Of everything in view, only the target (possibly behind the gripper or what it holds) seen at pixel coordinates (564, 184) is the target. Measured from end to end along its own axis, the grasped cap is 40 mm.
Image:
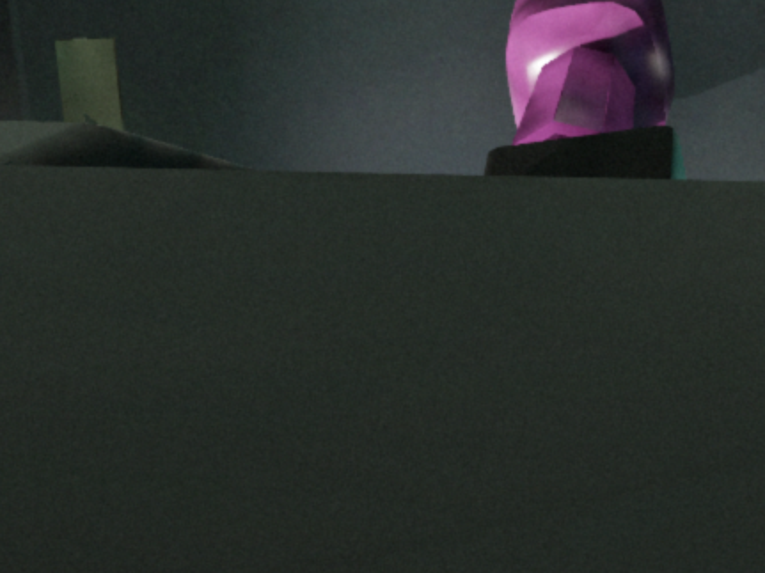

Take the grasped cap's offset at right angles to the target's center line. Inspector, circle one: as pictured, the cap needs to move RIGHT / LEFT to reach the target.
Left

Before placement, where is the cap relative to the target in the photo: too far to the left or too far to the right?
It's too far to the right.

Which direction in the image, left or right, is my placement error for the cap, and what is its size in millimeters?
Right, 4.1 mm

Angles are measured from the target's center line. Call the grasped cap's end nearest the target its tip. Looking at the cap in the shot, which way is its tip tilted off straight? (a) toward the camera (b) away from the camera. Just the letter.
a

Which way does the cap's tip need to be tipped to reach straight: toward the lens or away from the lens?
Away from the lens, by 9°.

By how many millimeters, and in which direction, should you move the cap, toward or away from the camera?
2.4 mm away from the camera

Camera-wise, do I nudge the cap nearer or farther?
farther
